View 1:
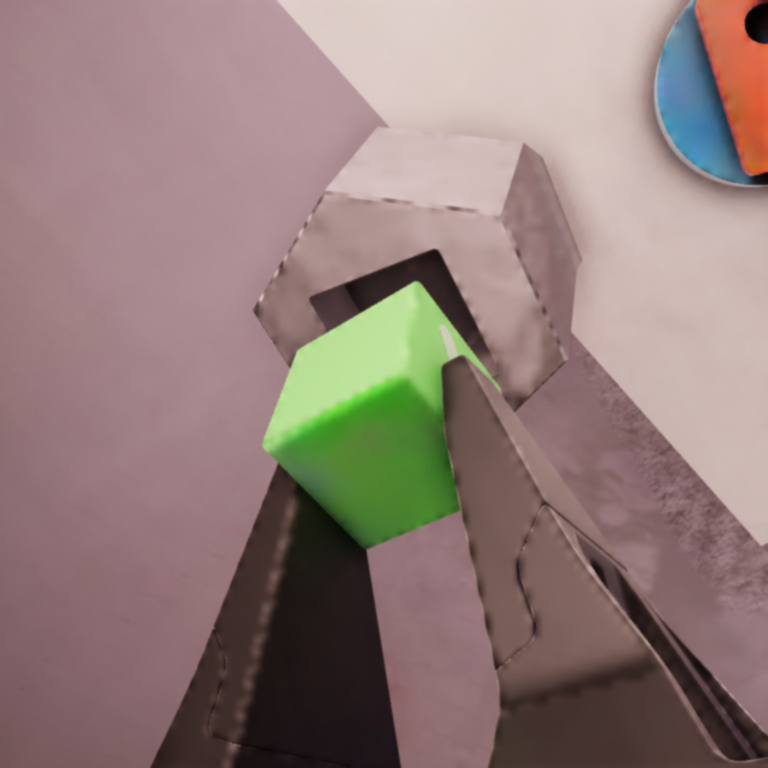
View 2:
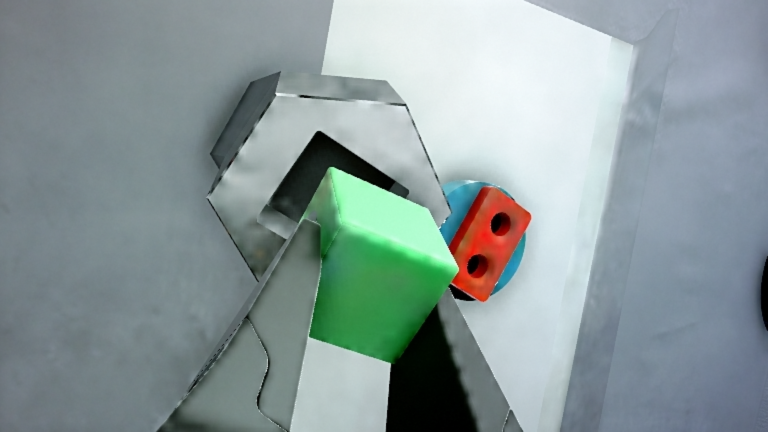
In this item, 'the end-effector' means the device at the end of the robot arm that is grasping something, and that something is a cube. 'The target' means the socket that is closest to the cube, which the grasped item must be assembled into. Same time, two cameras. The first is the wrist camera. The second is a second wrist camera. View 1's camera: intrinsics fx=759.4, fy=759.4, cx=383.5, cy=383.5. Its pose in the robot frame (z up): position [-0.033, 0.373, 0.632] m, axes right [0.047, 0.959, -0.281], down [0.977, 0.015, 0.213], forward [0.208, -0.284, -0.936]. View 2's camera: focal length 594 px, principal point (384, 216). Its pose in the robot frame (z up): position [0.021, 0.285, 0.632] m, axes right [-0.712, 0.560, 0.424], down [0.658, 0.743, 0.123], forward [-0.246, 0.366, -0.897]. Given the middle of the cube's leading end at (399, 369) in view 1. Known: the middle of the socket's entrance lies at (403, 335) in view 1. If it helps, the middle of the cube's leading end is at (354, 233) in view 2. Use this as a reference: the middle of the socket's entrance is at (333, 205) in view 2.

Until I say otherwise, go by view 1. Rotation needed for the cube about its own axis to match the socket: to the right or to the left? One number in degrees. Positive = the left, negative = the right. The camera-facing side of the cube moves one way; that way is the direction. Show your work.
Across its leading end, its midline runs from (341, 400) to (462, 336)
Matched to the socket, that would run from (335, 393) to (467, 343)
So it's rolled about 8° to the left
Answer: -8
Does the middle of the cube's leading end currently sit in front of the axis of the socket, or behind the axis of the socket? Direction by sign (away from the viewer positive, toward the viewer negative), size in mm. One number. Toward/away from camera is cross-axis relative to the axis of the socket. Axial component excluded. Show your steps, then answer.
View 1: leading end at (399, 369), socket at (403, 335)
View 2: leading end at (354, 233), socket at (333, 205)
Let g be the gap along the axis, d the offset away from view 1's camera, and s the offset to the right in view 1
s ≈ 1.7 mm
In view 1 it looks 5.9 mm out along the axis: 0.56 g + 0.83 d - 0.01 s = 5.9
In view 2 it looks 4.1 mm across the axis (right is positive): -1.0 d + 0.04 s = 4.1
Solving: g = 16.5 mm, d = -4.0 mm
Answer: -4.0
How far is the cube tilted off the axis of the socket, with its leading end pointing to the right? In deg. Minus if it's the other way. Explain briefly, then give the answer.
Leading end at (399, 369)
20 mm back along its center line: (386, 440)
If it were straight, that would be at (371, 438)
The difference has a component of 15.2 px to the right
At about 6.23 px/mm, that's 15.2 / 6.23 = 2.4 mm
Its tail end leans asin(2.4 / 20) = 7° that way, so its leading end points to the left
Answer: -7
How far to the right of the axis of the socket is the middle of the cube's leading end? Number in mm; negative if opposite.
+1.7
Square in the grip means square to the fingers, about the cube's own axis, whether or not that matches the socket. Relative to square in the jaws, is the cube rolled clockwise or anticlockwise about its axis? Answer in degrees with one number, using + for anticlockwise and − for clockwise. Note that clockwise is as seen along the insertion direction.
+1
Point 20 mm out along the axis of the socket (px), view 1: (379, 392)
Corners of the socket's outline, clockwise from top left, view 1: (306, 297), (437, 247), (501, 373), (375, 410)
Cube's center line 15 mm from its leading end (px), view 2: (362, 267)
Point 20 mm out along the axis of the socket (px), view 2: (337, 235)
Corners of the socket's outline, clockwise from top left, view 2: (317, 128), (411, 191), (347, 275), (254, 220)
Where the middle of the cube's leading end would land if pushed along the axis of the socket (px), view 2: (349, 209)
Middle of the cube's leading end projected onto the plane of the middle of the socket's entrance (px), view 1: (418, 323)
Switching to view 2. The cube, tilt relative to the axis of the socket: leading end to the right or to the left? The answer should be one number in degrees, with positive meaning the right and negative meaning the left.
-2
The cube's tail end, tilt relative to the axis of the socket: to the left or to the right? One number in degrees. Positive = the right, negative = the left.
+2
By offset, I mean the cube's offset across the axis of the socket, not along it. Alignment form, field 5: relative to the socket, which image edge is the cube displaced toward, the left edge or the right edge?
Right edge
